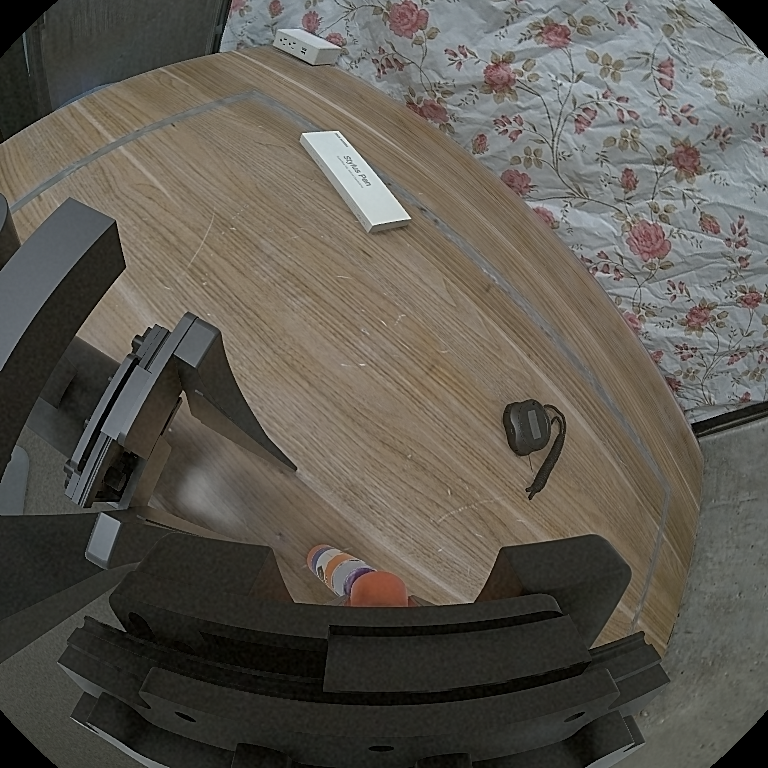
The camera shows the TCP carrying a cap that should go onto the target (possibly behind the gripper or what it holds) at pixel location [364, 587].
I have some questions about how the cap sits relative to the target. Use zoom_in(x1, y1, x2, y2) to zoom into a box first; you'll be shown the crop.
zoom_in(310, 530, 430, 650)
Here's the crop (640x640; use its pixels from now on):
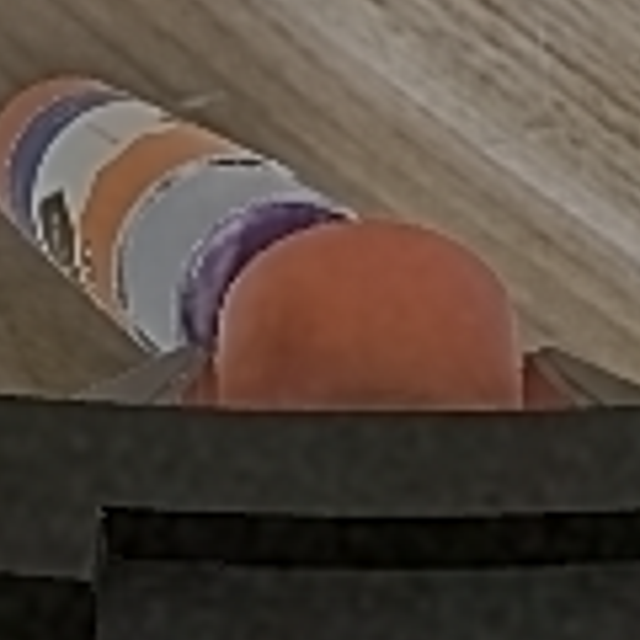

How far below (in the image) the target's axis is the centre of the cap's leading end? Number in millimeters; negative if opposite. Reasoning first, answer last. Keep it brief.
Leading end at (367, 334), target at (289, 306)
Gap along the axis ≈ 21.5 mm
Pushed straight on, it lands at (287, 286)
Its miss has a component of 19.5 px up in the image
Scale that way ≈ 9.05 px/mm
Offset = 19.5 / 9.05 = 2.2 mm
Answer: -2.2

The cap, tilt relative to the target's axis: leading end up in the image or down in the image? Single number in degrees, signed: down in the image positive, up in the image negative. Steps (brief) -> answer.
Leading end at (367, 334)
10 mm back along its center line: (367, 400)
If it were straight, that would be at (411, 360)
The difference has a component of 39.7 px down in the image
At about 10.42 px/mm, that's 39.7 / 10.42 = 3.8 mm
Its rear end leans asin(3.8 / 10) = 22° that way, so its leading end points up in the image
Answer: -22

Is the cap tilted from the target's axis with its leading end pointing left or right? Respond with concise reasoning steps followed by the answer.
Leading end at (367, 334)
10 mm back along its center line: (367, 400)
If it were straight, that would be at (411, 360)
The difference has a component of 37.0 px left
At about 10.74 px/mm, that's 37.0 / 10.74 = 3.4 mm
Its rear end leans asin(3.4 / 10) = 20° that way, so its leading end points right
Answer: Right
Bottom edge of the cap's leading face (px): (367, 441)
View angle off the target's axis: 24°
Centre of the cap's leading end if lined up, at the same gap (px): (369, 356)
